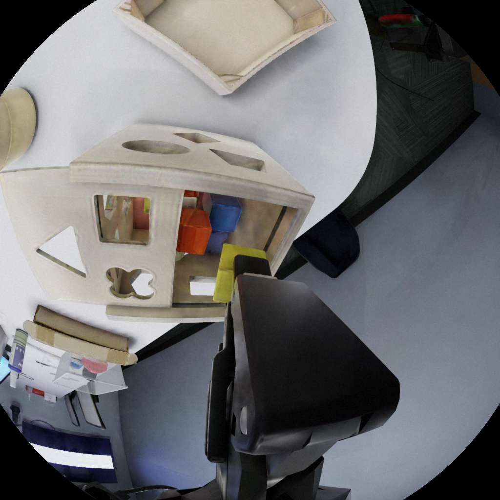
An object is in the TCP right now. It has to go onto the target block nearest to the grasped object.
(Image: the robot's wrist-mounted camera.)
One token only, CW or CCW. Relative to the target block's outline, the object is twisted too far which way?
CCW
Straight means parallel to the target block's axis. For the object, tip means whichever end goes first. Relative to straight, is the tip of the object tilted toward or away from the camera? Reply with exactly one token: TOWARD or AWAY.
AWAY
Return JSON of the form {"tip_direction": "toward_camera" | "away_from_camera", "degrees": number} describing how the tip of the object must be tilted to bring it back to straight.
{"tip_direction": "toward_camera", "degrees": 11}
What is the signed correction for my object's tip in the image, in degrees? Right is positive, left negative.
-14°
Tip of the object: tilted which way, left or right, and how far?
14° to the right
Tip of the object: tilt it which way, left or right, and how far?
14° to the left
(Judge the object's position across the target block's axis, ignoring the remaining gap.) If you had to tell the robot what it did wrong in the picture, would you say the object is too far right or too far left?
I'd say it's too far right.
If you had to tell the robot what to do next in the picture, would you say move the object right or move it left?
I'd say move it left.
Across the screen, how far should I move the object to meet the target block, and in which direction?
2 mm to the left
